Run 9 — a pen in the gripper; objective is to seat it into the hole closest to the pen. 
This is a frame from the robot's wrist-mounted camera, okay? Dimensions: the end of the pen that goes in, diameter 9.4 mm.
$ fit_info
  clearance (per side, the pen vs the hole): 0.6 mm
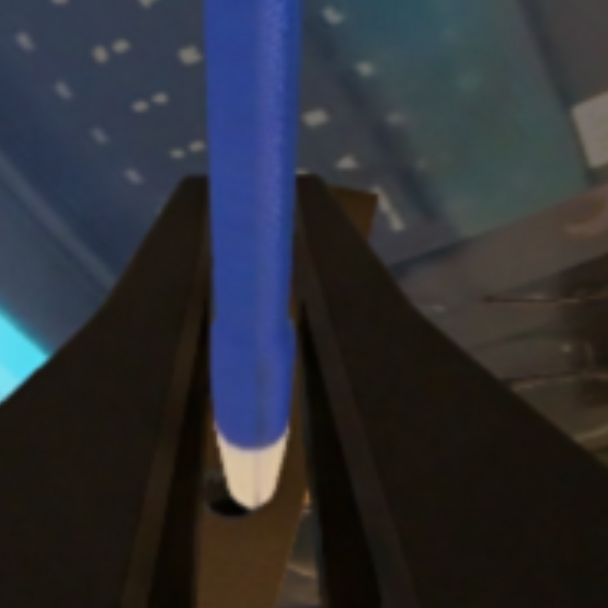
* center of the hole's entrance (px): (231, 493)
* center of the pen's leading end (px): (251, 502)
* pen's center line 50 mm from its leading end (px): (252, 373)
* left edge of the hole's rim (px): (203, 489)
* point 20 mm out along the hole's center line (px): (237, 449)
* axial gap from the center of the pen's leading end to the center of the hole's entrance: 0.3 mm
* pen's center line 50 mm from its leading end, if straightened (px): (274, 373)
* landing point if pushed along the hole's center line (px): (251, 502)
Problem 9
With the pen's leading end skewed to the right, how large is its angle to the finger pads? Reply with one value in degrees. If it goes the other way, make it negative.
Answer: 0
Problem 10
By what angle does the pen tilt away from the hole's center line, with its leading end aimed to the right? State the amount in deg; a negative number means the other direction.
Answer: 4
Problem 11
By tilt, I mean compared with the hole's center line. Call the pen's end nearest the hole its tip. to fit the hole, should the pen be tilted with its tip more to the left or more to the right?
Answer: left
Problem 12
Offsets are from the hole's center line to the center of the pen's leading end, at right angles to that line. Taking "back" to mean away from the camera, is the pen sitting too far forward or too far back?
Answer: too far forward
